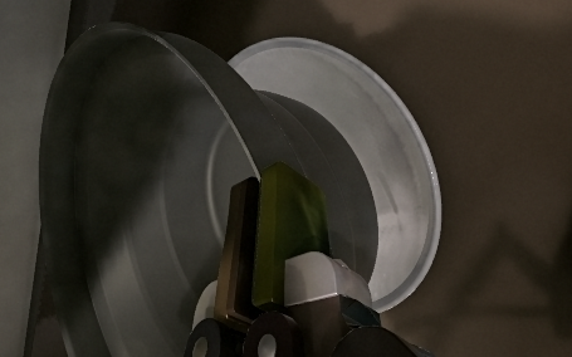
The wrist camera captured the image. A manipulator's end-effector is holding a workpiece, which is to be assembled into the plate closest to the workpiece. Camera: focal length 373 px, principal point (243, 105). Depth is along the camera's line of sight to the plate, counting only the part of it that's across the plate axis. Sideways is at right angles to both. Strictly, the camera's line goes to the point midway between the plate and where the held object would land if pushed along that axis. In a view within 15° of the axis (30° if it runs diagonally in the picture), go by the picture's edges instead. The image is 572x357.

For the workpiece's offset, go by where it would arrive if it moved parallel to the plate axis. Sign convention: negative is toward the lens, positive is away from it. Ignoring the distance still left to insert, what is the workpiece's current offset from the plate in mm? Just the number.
-3.0
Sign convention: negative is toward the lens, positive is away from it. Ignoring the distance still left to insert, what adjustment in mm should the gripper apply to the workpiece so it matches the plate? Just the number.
3.0
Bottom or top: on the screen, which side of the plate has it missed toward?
bottom
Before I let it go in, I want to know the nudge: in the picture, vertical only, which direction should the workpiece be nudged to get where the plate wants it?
Up
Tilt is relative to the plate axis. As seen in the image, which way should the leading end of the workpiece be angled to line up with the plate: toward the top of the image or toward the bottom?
top
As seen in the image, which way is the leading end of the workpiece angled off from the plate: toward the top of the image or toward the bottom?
bottom
